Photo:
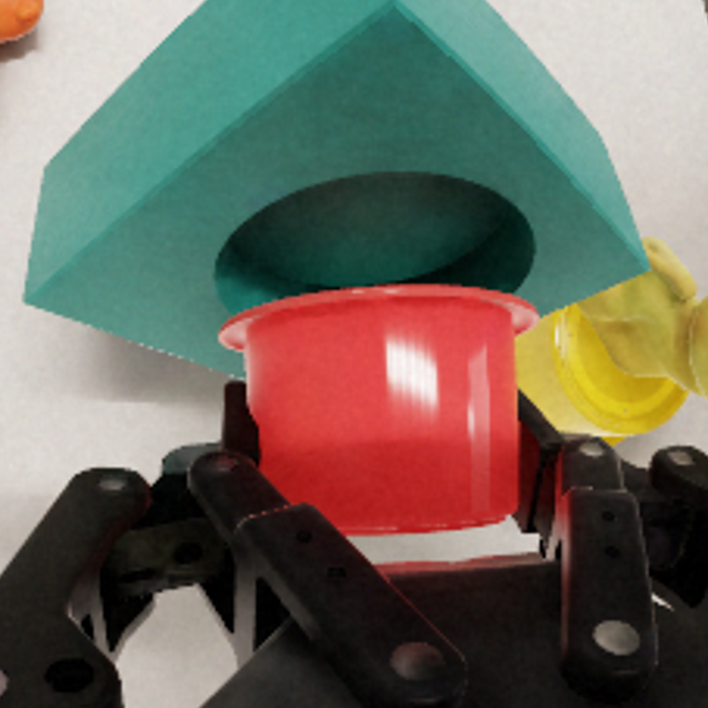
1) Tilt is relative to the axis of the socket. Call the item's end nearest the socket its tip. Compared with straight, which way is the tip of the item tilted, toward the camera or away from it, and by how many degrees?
Toward the camera, 16°
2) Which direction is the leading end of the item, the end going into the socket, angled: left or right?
right
